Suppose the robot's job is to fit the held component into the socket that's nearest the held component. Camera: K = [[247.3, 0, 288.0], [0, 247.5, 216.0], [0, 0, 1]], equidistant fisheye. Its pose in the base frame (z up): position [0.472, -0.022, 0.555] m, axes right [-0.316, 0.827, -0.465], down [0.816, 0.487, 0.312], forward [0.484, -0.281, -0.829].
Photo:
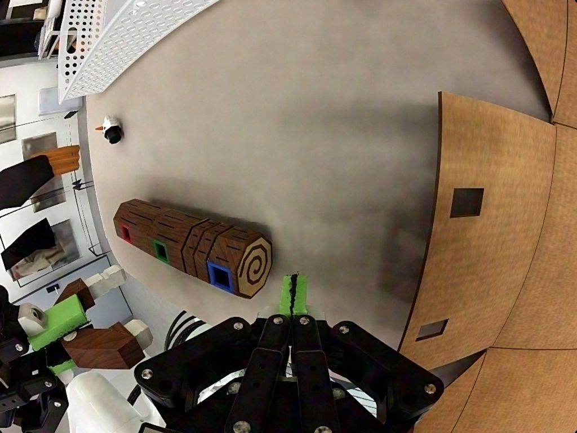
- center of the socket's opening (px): [161, 251]
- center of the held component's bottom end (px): [123, 271]
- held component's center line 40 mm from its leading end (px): [81, 294]
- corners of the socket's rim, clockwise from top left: [155, 242], [163, 246], [167, 261], [158, 256]
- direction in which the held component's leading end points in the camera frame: [0.46, -0.31, 0.83]
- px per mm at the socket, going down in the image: 1.1
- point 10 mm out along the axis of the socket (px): [152, 256]
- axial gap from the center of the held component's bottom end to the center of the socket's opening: 41.1 mm
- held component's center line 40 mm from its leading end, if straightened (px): [81, 294]
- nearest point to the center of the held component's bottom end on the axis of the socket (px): [122, 272]
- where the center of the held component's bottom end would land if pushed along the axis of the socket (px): [161, 251]
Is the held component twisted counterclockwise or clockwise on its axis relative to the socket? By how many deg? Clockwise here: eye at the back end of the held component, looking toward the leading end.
Can't tell exactly from this view: probably between 25 deg clockwise and 5 deg counterclockwise. I'd look again from closer, or from another side.
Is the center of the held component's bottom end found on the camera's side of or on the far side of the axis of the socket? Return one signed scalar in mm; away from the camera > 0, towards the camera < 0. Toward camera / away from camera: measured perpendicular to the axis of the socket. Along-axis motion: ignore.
-2.1
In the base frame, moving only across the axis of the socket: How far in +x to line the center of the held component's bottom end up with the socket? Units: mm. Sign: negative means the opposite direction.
1.6
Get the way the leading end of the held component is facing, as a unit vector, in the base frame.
[0.00, 0.00, -1.00]
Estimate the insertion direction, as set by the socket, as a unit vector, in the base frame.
[0.00, 0.00, -1.00]
